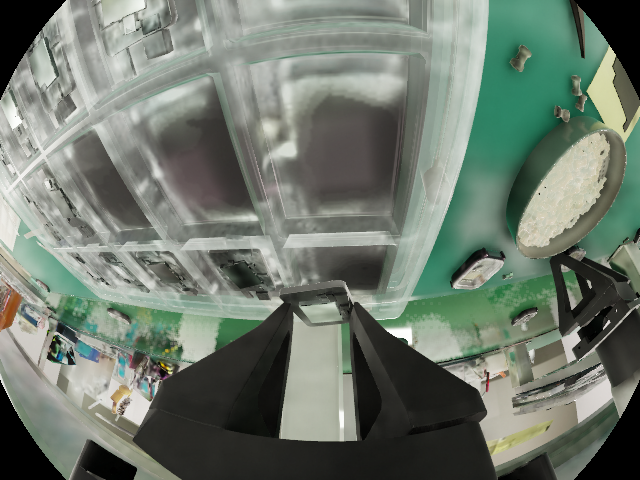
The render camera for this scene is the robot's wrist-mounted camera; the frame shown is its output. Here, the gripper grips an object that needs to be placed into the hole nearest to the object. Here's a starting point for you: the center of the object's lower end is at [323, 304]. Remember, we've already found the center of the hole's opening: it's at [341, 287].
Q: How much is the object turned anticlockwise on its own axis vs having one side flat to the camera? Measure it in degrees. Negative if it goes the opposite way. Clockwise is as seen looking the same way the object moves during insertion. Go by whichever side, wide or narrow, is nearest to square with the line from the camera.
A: 18
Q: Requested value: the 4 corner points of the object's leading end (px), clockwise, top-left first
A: [277, 288], [343, 278], [360, 315], [308, 321]
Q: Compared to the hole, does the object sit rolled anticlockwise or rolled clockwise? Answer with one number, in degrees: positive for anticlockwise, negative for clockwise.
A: 14
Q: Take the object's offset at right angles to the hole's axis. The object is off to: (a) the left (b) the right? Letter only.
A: a
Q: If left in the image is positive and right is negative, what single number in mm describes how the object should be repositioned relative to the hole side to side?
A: -8.8 mm
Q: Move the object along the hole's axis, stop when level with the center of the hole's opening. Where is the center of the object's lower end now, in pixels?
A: [323, 286]
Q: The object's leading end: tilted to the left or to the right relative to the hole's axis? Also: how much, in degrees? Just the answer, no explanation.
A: 0 degrees
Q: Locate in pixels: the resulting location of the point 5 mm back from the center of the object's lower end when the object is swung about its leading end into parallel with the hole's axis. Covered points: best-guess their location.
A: [323, 313]
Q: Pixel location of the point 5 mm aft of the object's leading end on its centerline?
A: [323, 313]
